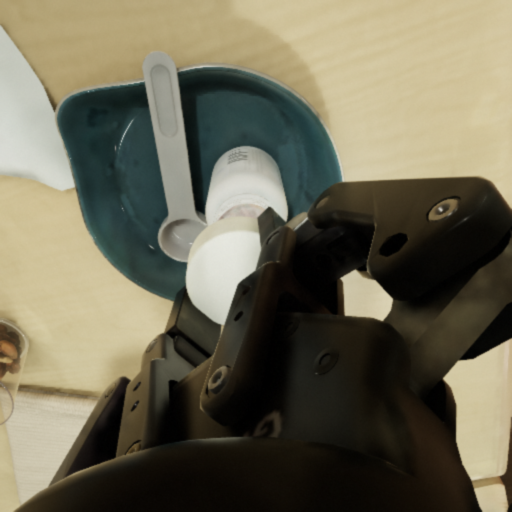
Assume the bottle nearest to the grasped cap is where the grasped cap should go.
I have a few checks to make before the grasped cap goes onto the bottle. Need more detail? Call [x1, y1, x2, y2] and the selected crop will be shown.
[130, 120, 350, 340]
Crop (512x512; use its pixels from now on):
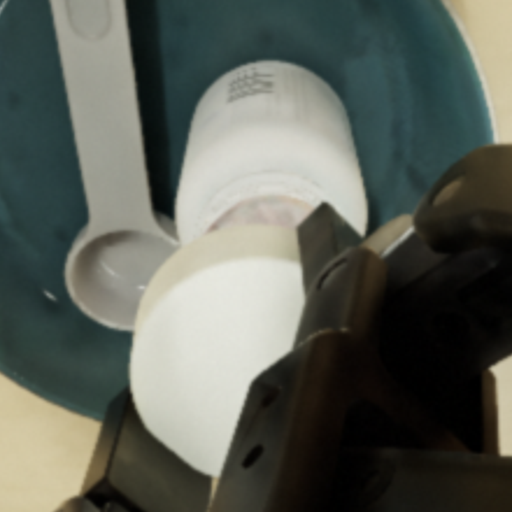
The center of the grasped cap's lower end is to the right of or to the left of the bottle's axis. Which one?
Left
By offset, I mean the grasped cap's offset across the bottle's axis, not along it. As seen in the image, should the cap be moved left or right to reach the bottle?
Right
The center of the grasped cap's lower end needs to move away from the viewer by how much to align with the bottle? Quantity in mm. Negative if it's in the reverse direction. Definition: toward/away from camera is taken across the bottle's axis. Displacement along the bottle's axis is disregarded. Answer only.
12.3
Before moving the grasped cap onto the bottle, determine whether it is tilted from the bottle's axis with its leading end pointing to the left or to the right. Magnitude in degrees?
3° left
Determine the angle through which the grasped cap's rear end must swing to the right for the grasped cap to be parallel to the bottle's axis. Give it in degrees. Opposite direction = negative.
-3
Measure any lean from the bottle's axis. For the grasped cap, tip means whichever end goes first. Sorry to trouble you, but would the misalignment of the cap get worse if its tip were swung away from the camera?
Yes
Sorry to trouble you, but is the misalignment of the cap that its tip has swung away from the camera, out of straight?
Yes
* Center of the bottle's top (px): (272, 267)
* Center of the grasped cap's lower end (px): (254, 335)
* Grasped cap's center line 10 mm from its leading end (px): (256, 359)
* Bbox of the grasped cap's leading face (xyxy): [135, 223, 370, 436]
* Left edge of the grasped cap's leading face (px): (135, 338)
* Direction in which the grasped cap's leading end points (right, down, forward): [-0.08, -0.41, 0.91]
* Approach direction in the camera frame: [-0.03, -0.52, 0.85]
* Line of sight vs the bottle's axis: 28°
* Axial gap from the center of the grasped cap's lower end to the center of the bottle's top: 49.6 mm
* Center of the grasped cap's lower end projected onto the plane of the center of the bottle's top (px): (256, 221)
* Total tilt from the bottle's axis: 8°
